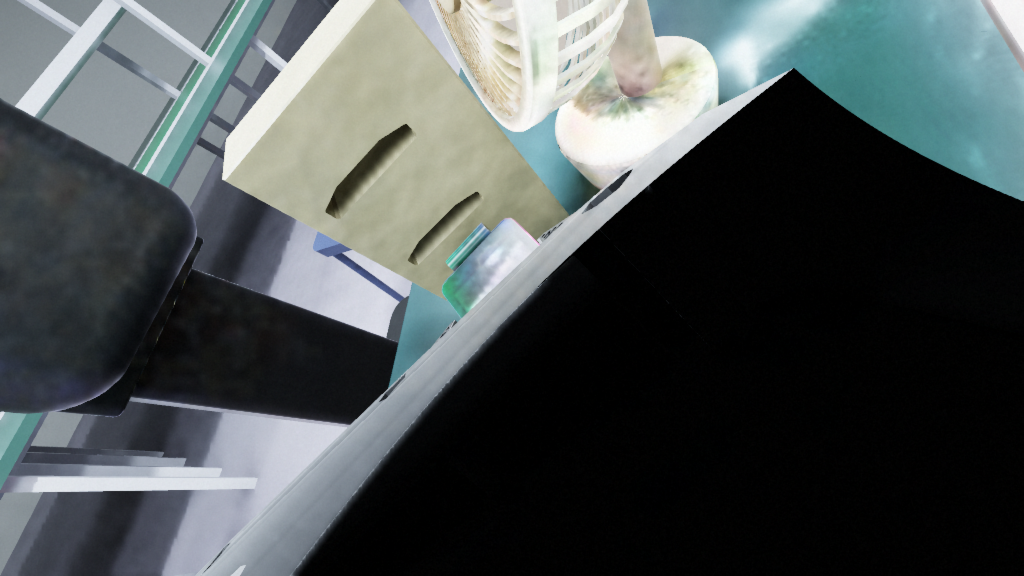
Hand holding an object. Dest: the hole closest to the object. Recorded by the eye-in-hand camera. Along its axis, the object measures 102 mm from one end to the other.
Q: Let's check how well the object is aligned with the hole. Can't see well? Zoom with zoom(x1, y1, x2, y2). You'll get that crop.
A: zoom(370, 170, 520, 320)
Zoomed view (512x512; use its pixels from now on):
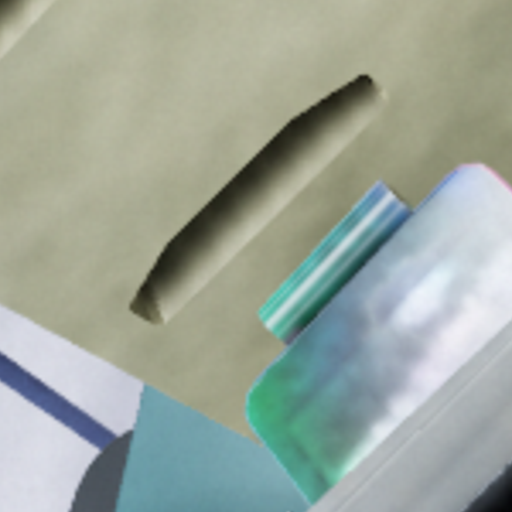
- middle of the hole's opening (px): x=251, y=199
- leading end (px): x=325, y=248
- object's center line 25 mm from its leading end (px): x=422, y=359
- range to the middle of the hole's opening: 20.4 cm
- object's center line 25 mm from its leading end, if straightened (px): x=392, y=355

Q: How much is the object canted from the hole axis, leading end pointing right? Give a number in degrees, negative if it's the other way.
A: -8

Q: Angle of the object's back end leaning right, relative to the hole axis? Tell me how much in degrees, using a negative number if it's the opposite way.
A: 8

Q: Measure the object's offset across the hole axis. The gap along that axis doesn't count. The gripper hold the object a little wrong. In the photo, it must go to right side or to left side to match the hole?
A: Left side

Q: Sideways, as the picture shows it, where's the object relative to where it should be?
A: Too far right

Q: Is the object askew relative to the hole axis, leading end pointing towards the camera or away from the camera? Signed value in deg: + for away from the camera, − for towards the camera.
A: -11
